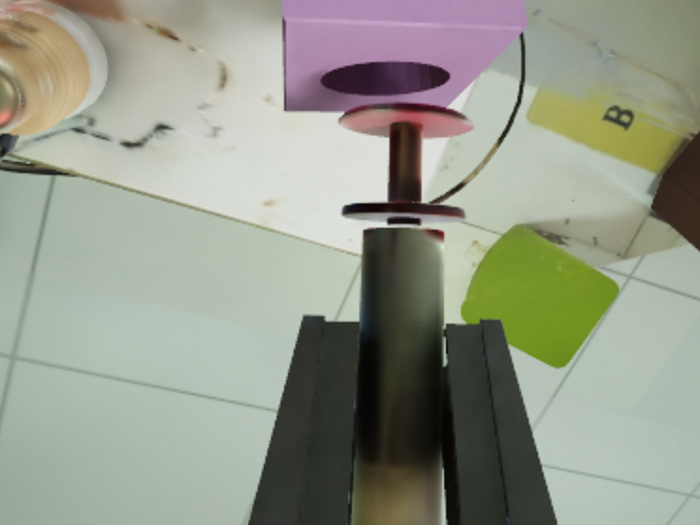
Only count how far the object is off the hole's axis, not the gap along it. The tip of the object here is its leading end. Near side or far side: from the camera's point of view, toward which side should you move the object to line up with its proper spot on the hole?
Far side

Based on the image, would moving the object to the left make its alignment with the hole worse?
No

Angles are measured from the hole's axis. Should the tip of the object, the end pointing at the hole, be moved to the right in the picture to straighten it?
No

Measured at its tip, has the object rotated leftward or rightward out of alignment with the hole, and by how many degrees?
Rightward, 5°

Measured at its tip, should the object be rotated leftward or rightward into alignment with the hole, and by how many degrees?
Leftward, 5°
